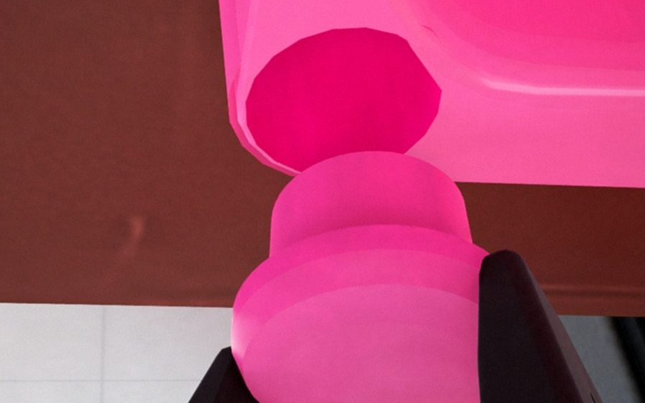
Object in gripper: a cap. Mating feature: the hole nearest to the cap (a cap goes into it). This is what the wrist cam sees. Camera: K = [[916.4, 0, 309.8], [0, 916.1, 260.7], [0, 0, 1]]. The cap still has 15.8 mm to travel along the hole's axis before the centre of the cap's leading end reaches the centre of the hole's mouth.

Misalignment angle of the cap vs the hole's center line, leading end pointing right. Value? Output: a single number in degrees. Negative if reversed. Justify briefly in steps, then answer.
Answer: Leading end at (368, 222)
20 mm back along its center line: (378, 369)
If it were straight, that would be at (399, 374)
The difference has a component of 19.1 px left
At about 10.03 px/mm, that's 19.1 / 10.03 = 1.9 mm
Its back end leans asin(1.9 / 20) = 5° that way, so its leading end points right
Answer: 5

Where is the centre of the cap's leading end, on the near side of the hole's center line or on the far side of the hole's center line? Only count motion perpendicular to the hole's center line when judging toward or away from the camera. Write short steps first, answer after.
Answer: Leading end at (368, 222), hole at (343, 107)
Gap along the axis ≈ 15.8 mm
Pushed straight in, it lands at (348, 125)
Its miss has a component of 18.8 px to the far side
Scale that way ≈ 5.89 px/mm
Offset = 18.8 / 5.89 = 3.2 mm
Answer: far side

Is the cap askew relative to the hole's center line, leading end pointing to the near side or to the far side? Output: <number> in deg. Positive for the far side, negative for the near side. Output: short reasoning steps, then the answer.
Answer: Leading end at (368, 222)
20 mm back along its center line: (378, 369)
If it were straight, that would be at (399, 374)
The difference has a component of 7.2 px to the near side
At about 4.99 px/mm, that's 7.2 / 4.99 = 1.4 mm
Its back end leans asin(1.4 / 20) = 4° that way, so its leading end points to the far side
Answer: 4
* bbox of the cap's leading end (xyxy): [271, 151, 465, 283]
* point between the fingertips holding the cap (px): (384, 330)
